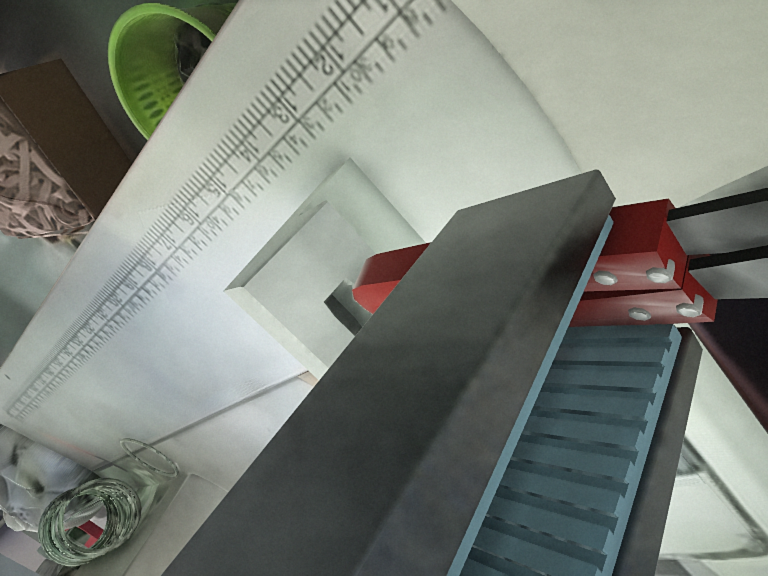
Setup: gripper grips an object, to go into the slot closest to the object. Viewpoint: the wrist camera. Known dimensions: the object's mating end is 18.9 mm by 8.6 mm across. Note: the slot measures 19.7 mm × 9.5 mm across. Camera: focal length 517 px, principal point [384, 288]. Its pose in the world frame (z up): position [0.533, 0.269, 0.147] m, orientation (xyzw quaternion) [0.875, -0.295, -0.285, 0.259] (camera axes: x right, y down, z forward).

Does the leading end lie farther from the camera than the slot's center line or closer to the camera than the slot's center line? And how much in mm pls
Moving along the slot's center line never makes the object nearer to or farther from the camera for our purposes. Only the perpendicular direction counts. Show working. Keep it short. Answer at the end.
Leading end at [374, 296], slot at [362, 317]
Gap along the axis ≈ 11.8 mm
Pushed straight in, it lands at [354, 297]
Its miss has a component of 7.1 px closer to the camera
Scale that way ≈ 3.73 px/mm
Offset = 7.1 / 3.73 = 1.9 mm
So: 1.9 mm closer
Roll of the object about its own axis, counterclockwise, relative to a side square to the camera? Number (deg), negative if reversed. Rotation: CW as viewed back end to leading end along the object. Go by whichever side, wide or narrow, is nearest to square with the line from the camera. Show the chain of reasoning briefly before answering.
Across its leading end, its midline runs from [367, 311] to [380, 281]
Square to the camera, that would run from [376, 313] to [372, 278]
So it's rolled about 36° clockwise
So: -36
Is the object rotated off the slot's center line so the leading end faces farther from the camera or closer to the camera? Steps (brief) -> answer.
If it were straight, the object would be seen about 25° from end-on
It's seen about 36° from end-on
Its back end leans 36 - 25 = 11° farther from the camera, so its leading end points closer to the camera
So: closer
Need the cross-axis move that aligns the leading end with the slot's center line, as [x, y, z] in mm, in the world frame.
[-1.0, -4.8, 1.9]
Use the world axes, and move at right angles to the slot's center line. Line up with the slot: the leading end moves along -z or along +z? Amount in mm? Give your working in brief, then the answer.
Move down in the image ≈ 4.9 mm, along [-0.33, -0.70, 0.64]
Move farther from the camera ≈ 1.9 mm, along [0.32, -0.72, -0.62]
z: 4.9 × 0.64 + 1.9 × -0.62 = 2.0 mm
So: 2.0 mm +z
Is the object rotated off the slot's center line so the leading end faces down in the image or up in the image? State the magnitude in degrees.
2° down
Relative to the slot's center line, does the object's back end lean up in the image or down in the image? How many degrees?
2° up
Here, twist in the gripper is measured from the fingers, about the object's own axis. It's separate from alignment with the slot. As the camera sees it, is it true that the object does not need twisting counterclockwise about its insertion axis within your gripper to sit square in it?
Yes
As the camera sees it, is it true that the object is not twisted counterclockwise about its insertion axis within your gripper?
No
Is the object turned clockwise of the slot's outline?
No.
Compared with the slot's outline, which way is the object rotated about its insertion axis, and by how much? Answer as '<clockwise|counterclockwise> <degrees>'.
counterclockwise 14
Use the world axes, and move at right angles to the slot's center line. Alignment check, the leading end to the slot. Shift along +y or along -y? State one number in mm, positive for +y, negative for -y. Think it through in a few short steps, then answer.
Move down in the image ≈ 4.9 mm, along [-0.33, -0.70, 0.64]
Move farther from the camera ≈ 1.9 mm, along [0.32, -0.72, -0.62]
y: 4.9 × -0.7 + 1.9 × -0.72 = -4.8 mm
So: -4.8
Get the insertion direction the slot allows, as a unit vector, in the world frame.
[-0.89, 0.00, -0.46]
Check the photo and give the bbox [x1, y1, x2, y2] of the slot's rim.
[322, 275, 399, 357]
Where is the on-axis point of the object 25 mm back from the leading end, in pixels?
[452, 288]
